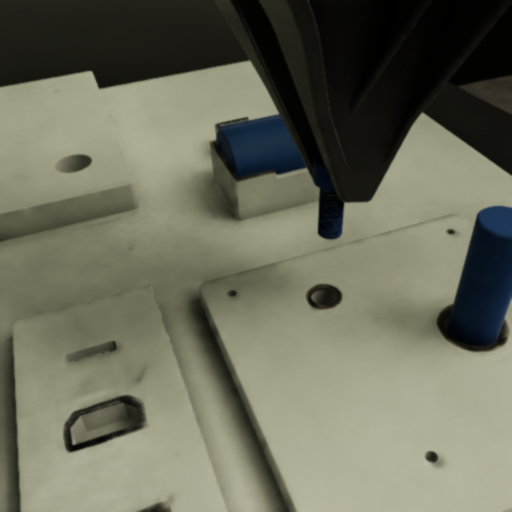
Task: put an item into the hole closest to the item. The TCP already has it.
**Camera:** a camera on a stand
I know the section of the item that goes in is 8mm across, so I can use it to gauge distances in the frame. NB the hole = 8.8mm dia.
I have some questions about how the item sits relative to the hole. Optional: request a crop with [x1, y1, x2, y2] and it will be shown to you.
[210, 140, 410, 340]
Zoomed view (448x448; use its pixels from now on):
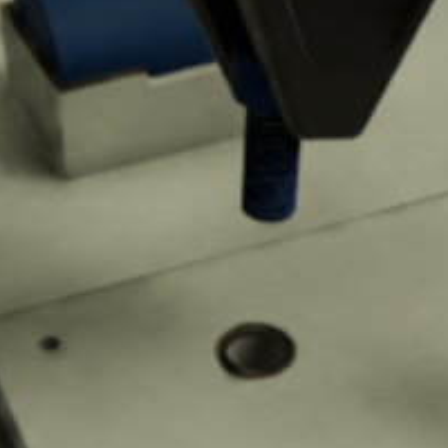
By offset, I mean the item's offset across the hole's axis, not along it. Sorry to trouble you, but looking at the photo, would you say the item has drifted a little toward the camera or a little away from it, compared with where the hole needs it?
away
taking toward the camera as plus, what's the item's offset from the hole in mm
-5.8 mm
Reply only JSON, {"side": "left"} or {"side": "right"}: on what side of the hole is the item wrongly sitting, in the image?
{"side": "right"}
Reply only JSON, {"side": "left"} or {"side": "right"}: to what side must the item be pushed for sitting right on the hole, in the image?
{"side": "left"}
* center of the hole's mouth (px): (255, 350)
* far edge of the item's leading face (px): (268, 193)
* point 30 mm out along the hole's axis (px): (257, 194)
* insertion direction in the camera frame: [0.06, 0.78, 0.62]
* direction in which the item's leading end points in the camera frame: [0.03, 0.79, 0.61]
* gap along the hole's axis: 23.2 mm
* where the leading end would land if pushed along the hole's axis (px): (265, 326)
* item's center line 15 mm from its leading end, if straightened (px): (270, 123)
